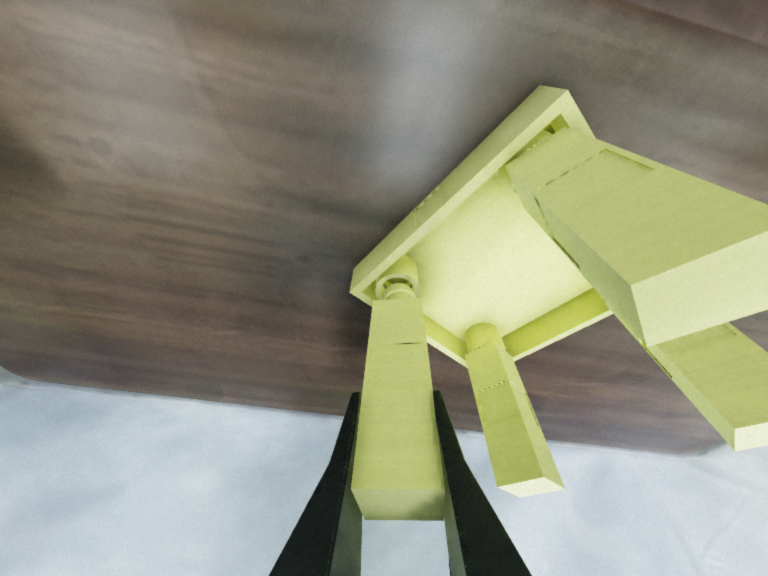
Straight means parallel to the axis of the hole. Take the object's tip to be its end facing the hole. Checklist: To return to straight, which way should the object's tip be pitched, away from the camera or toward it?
The tip should be pitched 5° toward the camera.

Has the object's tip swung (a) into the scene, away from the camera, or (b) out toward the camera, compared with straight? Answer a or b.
a
